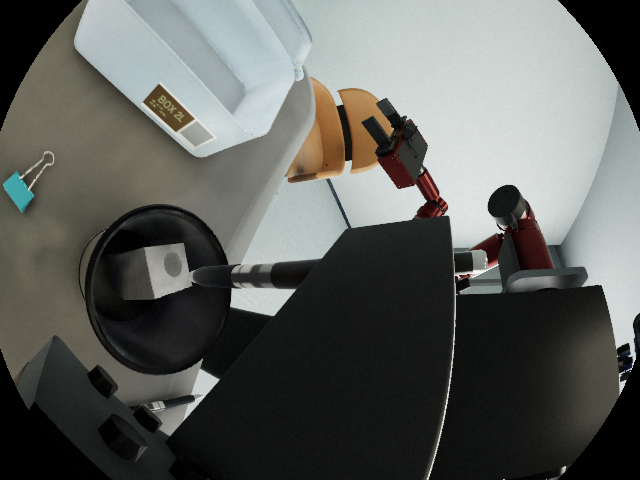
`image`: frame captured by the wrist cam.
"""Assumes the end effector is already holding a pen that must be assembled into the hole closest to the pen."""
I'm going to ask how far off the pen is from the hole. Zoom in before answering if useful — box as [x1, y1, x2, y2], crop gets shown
[140, 210, 250, 320]
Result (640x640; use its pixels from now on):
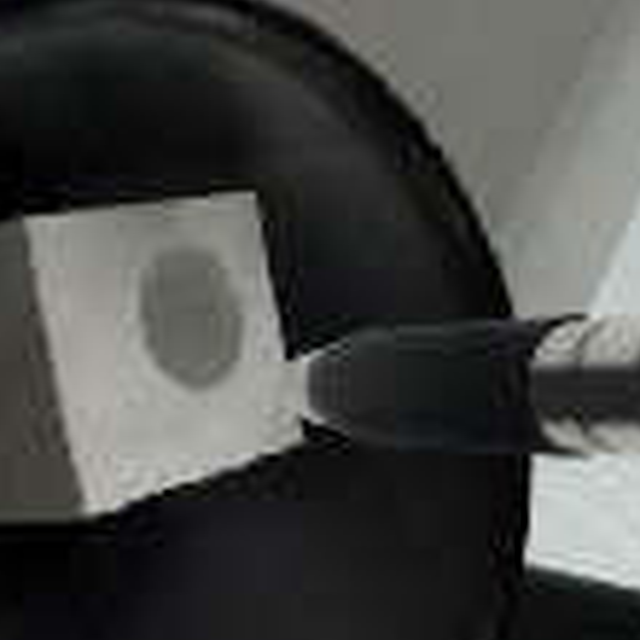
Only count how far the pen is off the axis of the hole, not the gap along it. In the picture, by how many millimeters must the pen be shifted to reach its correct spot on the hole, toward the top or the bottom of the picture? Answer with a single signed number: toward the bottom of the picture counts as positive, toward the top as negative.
-8 mm
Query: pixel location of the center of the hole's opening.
(193, 317)
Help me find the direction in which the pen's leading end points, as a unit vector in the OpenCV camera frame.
[-0.85, 0.12, 0.52]
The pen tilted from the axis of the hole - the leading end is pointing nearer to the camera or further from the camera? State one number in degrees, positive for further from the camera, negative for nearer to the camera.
+20
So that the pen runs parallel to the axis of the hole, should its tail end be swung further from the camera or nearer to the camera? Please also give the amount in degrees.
20 degrees further
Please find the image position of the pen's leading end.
(281, 386)
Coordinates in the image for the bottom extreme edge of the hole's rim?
(205, 392)
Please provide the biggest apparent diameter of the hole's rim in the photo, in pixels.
148
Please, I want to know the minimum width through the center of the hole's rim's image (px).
102
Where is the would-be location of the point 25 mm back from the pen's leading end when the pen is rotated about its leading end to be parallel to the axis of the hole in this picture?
(462, 362)
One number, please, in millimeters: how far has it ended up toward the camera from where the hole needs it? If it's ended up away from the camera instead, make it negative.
-2 mm
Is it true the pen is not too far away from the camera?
No
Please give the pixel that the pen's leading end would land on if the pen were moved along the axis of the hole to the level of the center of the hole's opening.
(218, 394)
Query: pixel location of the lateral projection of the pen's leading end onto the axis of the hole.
(256, 306)
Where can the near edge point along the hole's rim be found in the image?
(140, 324)
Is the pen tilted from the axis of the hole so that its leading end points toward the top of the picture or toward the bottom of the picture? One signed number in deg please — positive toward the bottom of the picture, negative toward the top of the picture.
-2
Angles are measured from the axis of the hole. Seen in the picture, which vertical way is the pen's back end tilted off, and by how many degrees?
Down, 2°
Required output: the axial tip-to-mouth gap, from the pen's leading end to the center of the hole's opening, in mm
10
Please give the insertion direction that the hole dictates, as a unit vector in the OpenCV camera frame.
[-0.97, 0.17, 0.20]
